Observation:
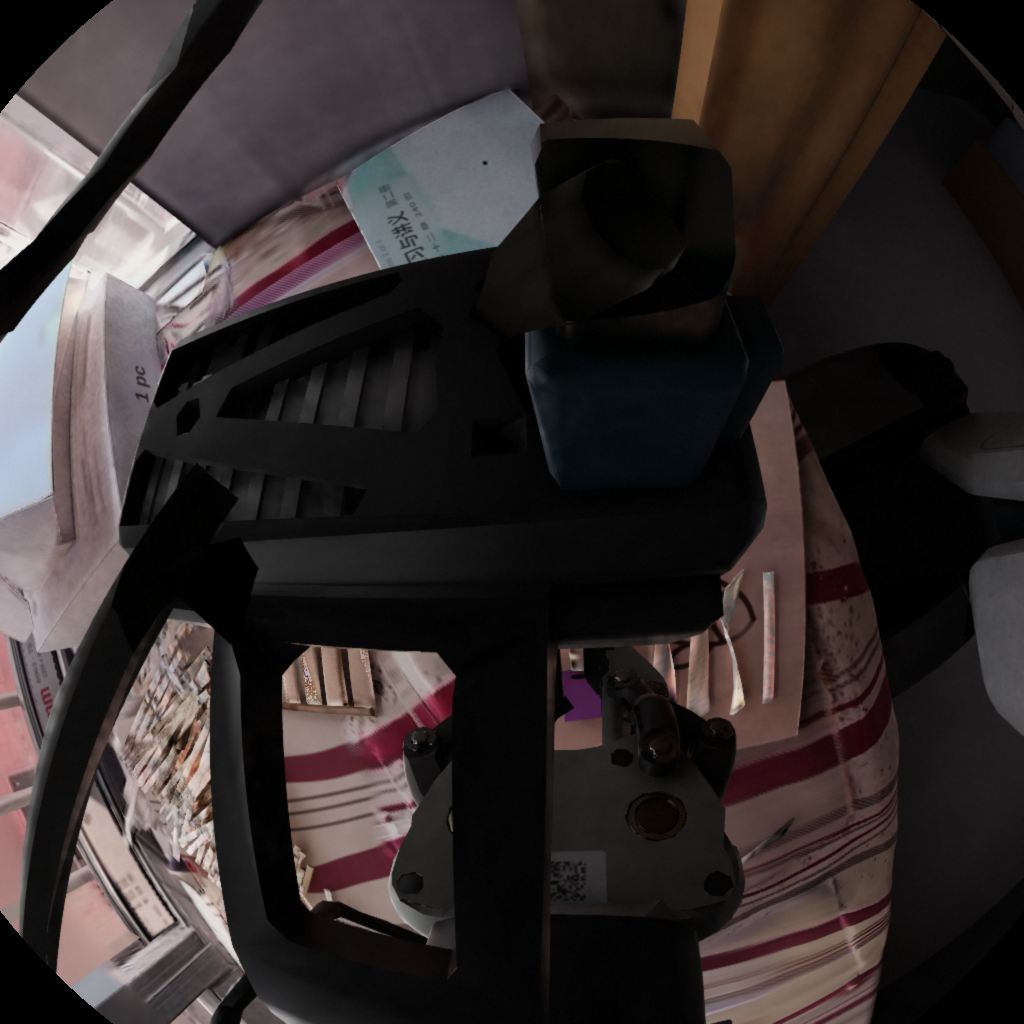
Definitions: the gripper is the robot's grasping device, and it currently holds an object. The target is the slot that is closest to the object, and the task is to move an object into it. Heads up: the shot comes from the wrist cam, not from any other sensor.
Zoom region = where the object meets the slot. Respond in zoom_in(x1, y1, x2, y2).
zoom_in(540, 610, 640, 710)
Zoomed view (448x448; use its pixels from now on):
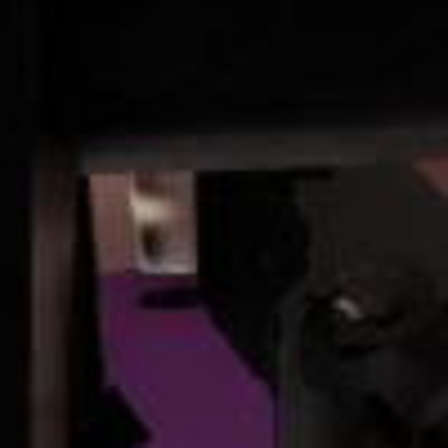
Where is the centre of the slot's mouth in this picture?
[184, 297]
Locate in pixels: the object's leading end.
[181, 264]
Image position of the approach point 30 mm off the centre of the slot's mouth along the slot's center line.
[172, 55]
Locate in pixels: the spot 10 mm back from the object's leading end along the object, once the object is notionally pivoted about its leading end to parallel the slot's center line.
[177, 187]
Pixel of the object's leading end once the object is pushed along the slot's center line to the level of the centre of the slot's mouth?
[182, 282]
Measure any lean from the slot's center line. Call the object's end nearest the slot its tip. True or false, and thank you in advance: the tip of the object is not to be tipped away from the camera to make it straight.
True
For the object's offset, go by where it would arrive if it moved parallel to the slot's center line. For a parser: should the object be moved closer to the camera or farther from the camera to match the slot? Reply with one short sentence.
It should be moved closer to the camera.
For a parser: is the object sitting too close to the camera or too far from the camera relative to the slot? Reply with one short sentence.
It is too far from the camera.
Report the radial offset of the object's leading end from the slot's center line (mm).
3
